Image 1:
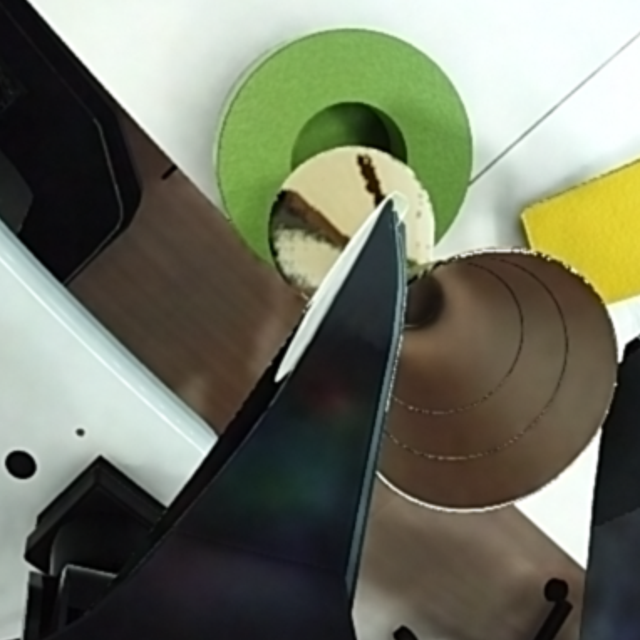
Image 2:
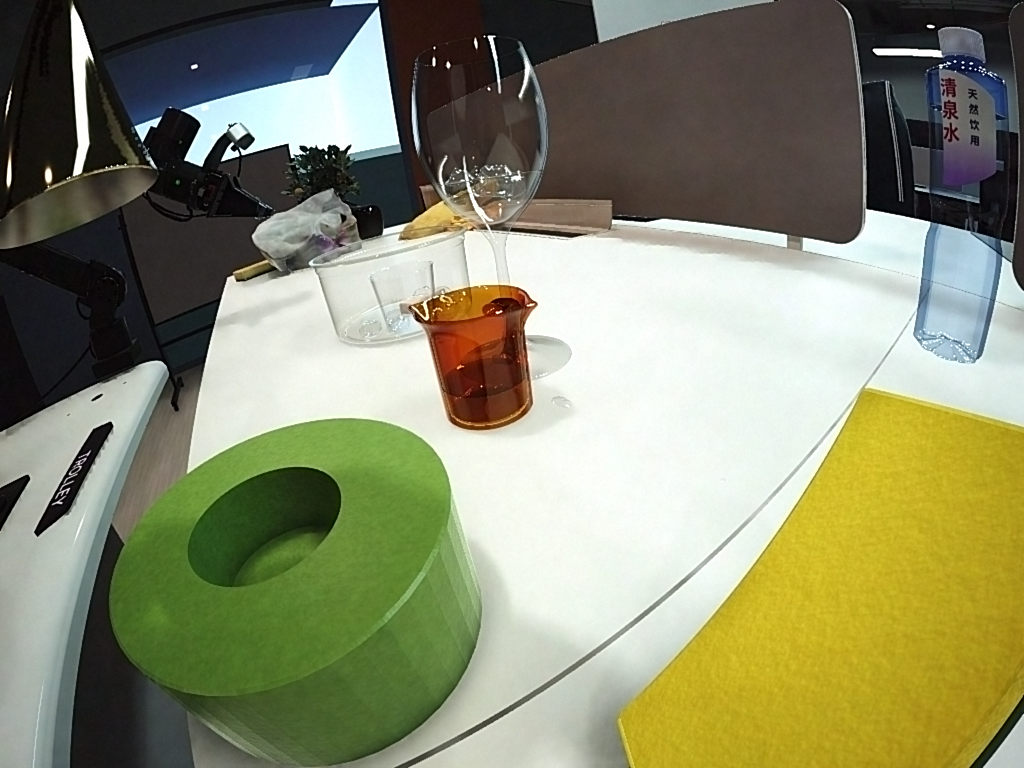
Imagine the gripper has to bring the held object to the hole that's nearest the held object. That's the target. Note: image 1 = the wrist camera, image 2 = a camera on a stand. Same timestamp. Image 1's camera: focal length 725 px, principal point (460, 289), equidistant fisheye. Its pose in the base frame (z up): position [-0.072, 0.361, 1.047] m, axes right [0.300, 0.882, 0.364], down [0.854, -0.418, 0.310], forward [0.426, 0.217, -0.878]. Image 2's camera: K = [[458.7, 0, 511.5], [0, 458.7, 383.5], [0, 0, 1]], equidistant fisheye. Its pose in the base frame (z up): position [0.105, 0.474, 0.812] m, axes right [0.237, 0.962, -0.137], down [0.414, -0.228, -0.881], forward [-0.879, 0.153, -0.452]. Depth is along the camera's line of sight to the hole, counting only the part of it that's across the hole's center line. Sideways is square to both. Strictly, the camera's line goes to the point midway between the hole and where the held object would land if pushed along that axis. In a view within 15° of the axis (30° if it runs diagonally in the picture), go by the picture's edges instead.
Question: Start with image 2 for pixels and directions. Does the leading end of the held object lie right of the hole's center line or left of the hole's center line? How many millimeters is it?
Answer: left, 17.4 mm
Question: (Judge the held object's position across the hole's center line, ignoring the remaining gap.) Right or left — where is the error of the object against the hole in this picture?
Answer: Left
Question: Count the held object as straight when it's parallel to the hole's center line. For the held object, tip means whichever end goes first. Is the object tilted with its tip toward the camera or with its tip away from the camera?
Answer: It's tilted 4° with its tip toward the camera.
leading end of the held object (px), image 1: (352, 230)
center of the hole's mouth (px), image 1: (350, 161)
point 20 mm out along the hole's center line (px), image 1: (360, 168)
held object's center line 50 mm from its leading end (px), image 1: (386, 269)
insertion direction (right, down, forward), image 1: [-0.36, -0.31, 0.88]
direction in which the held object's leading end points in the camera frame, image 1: [-0.31, -0.27, 0.91]
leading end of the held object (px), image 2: (72, 208)
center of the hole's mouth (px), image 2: (260, 519)
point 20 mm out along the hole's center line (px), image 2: (232, 466)
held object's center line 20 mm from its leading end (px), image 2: (60, 140)
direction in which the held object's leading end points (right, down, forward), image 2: [0.19, 0.90, 0.40]
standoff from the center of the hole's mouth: 101.4 mm
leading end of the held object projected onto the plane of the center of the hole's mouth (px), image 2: (203, 525)
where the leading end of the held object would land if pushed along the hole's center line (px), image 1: (300, 176)
